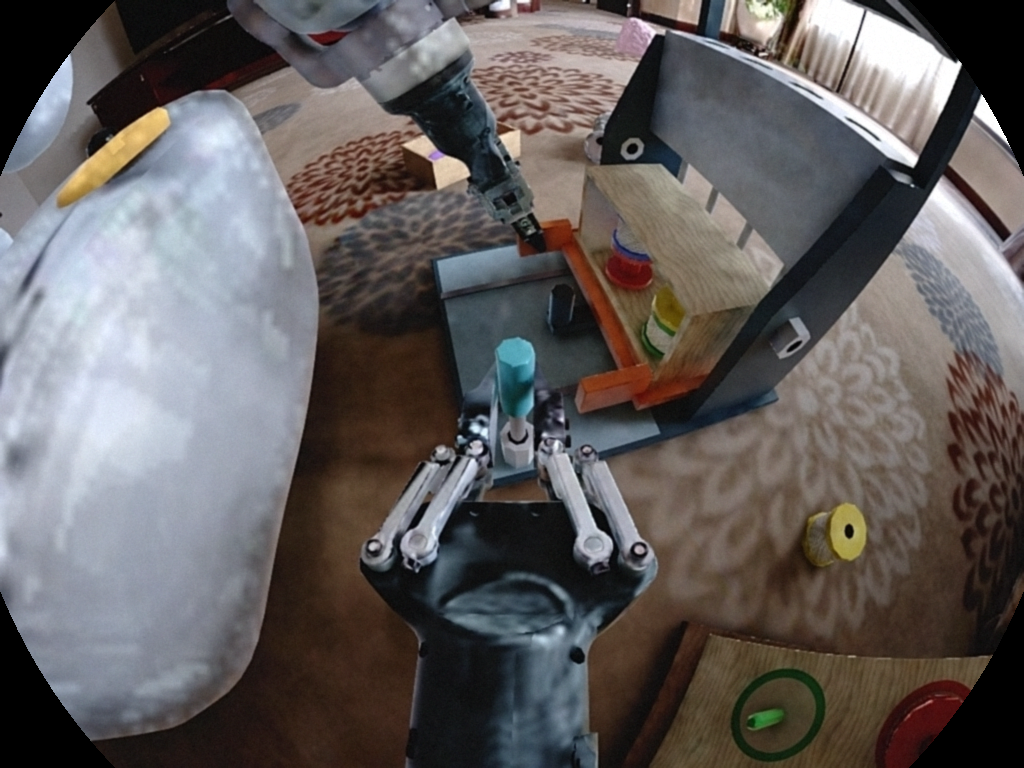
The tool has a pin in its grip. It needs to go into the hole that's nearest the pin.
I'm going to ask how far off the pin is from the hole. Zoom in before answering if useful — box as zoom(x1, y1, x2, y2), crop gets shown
zoom(480, 390, 580, 490)
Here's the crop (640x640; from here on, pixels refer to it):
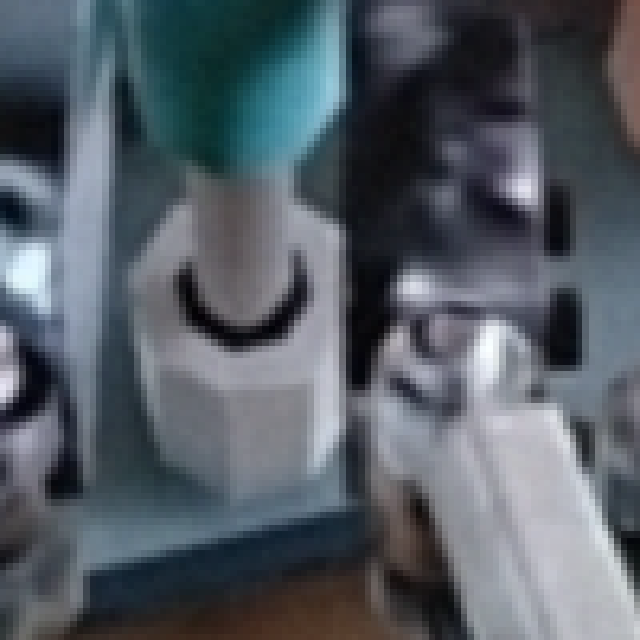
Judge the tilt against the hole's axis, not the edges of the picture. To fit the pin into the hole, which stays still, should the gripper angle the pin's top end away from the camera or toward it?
Angle the top end 6.1 degrees toward the camera.
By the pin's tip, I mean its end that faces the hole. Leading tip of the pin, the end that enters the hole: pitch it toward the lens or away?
Away
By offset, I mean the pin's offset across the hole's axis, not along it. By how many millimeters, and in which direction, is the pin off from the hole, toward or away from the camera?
2.6 mm toward the camera
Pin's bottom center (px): (243, 306)
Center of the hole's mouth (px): (243, 288)
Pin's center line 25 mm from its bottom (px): (239, 181)
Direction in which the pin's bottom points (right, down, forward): [0.03, 0.58, 0.81]
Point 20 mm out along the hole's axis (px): (240, 210)
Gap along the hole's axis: 1.7 mm
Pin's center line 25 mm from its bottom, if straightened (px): (240, 207)
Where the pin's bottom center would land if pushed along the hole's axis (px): (243, 312)
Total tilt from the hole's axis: 6.1°
